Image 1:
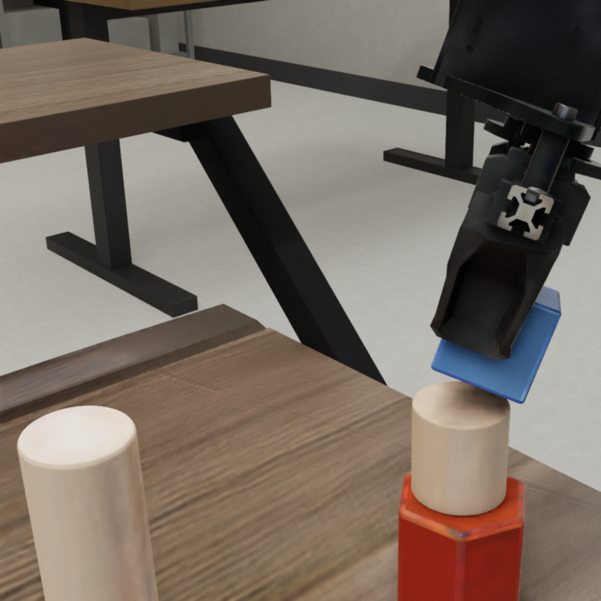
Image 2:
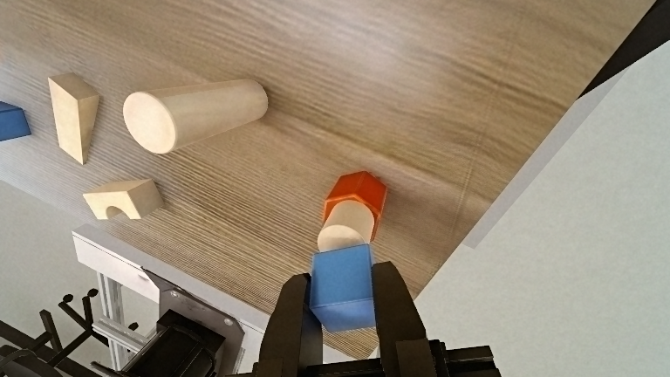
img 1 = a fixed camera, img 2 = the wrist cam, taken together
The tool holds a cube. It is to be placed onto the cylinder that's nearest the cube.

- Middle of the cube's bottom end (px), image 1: (479, 373)
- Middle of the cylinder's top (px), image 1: (460, 402)
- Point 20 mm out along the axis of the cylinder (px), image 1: (463, 342)
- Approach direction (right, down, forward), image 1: [0.03, 0.92, 0.39]
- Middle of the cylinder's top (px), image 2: (341, 247)
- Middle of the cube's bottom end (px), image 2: (347, 263)
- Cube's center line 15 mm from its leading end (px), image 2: (348, 289)
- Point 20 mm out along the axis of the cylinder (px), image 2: (331, 272)
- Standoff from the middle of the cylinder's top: 8 mm
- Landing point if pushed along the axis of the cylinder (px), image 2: (350, 253)
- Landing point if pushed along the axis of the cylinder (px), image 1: (478, 397)

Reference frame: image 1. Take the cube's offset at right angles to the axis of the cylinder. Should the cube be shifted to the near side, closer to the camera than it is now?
Yes

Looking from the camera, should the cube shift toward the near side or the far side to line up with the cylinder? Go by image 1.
Near side

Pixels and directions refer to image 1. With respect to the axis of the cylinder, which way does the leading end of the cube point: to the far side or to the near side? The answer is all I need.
Near side

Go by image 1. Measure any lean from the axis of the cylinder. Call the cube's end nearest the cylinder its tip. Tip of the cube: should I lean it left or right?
Right.

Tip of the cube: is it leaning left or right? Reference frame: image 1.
Left.
